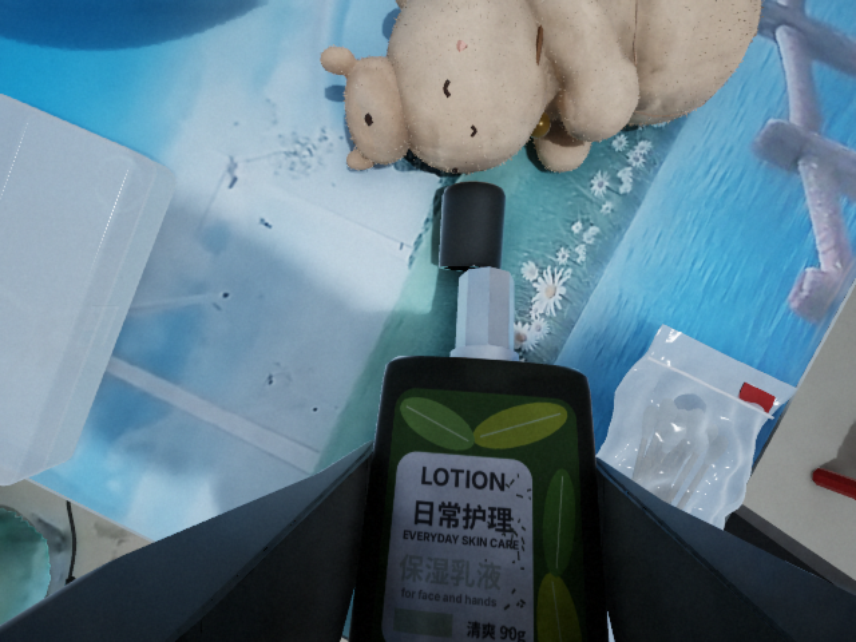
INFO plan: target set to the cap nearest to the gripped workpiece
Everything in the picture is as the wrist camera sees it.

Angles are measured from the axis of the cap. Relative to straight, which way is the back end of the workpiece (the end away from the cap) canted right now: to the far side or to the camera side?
Camera side
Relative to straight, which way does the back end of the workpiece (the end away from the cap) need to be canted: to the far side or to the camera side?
Far side
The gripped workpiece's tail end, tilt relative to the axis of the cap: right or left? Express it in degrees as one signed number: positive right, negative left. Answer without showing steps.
1
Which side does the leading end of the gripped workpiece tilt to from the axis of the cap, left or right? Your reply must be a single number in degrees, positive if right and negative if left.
-1
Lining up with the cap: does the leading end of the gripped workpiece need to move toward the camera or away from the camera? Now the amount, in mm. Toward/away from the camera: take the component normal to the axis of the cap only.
Hard to tell from this view: somewhere between 1.0 mm toward and 20.0 mm away. I'd look again from closer, or from another side.
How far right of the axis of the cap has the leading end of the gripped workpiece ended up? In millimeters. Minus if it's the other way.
5.6
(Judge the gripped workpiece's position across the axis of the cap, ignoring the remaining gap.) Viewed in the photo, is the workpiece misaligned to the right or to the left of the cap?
Right
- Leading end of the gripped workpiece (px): (486, 279)
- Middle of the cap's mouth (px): (469, 269)
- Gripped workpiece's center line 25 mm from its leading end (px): (483, 358)
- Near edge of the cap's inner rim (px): (469, 266)
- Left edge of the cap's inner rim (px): (443, 268)
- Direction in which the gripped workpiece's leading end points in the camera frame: [0.08, -0.94, 0.33]
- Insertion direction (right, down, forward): [0.05, -1.00, -0.05]
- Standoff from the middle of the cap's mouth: 4.0 mm
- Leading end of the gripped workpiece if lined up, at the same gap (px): (469, 281)
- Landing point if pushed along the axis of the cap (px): (487, 266)
